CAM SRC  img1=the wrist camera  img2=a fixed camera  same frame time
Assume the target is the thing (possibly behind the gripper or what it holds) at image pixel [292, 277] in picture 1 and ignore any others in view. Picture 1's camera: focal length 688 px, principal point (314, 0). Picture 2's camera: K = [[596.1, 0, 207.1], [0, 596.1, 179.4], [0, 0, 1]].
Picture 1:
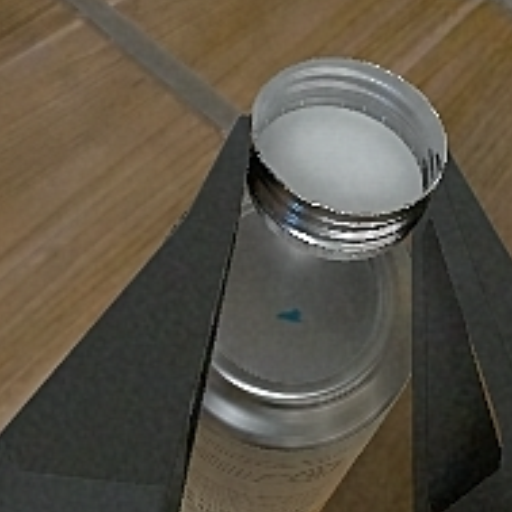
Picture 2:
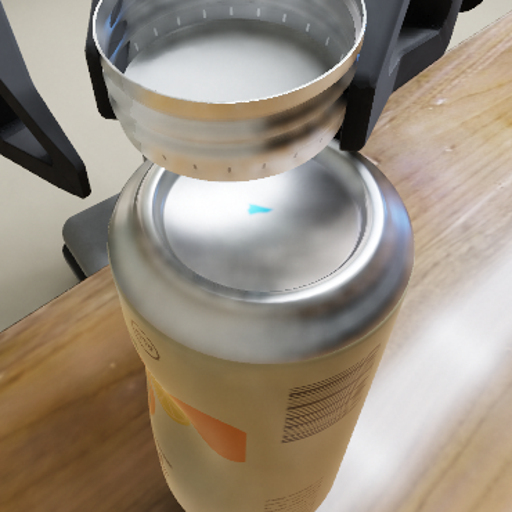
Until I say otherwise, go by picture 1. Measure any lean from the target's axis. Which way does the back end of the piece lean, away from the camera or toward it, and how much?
Away from the camera, 5 degrees.
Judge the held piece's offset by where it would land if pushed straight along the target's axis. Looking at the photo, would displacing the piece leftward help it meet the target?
Yes
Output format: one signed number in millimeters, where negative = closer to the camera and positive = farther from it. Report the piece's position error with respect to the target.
7.8
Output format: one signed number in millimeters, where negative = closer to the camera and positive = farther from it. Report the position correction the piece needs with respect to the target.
-7.8
